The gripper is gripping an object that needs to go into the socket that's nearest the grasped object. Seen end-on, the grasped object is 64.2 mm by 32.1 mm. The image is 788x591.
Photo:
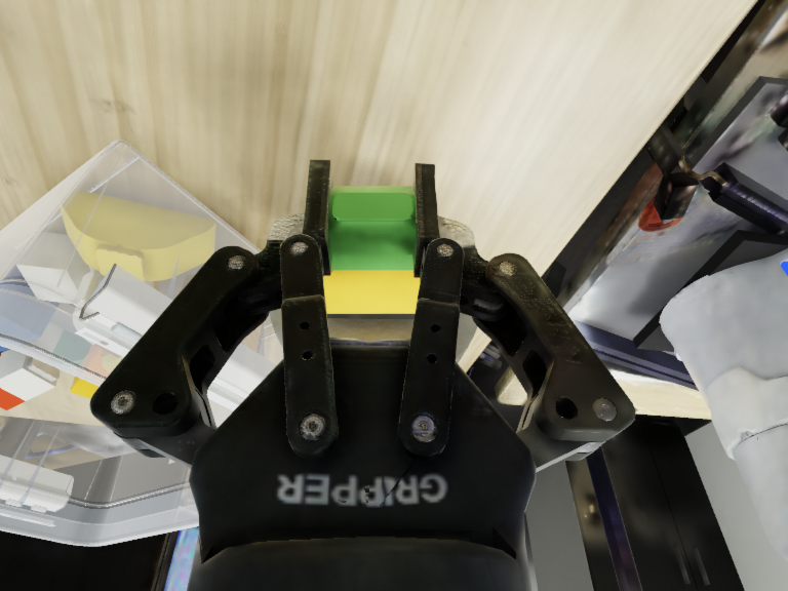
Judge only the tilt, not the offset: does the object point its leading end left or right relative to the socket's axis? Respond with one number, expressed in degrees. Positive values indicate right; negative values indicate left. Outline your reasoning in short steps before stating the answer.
Leading end at [375, 283]
50 mm back along its center line: [373, 233]
If it were straight, that would be at [375, 233]
The difference has a component of 1.6 px left
At about 2.52 px/mm, that's 1.6 / 2.52 = 0.6 mm
Its rear end leans asin(0.6 / 50) = 1° that way, so its leading end points right
Final answer: 1
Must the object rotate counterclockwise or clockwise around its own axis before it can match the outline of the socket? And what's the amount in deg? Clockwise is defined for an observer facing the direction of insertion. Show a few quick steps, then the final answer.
Across its leading end, its midline runs from [310, 283] to [440, 283]
Matched to the socket, that would run from [310, 282] to [440, 284]
So it's rolled about 1° counterclockwise
Final answer: Clockwise, 1 deg
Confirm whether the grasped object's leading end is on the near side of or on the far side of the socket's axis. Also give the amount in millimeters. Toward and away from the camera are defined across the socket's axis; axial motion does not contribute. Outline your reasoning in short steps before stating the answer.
Leading end at [375, 283], socket at [376, 289]
Gap along the axis ≈ 14.8 mm
Pushed straight in, it lands at [375, 294]
Its miss has a component of 5.2 px to the near side
Scale that way ≈ 1.78 px/mm
Offset = 5.2 / 1.78 = 2.9 mm
Final answer: Near side, 2.9 mm
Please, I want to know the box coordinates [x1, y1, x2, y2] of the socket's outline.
[311, 259, 438, 319]
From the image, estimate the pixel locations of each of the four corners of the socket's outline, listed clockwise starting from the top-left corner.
[315, 259], [437, 262], [438, 319], [311, 317]
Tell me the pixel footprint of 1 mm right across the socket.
1.9
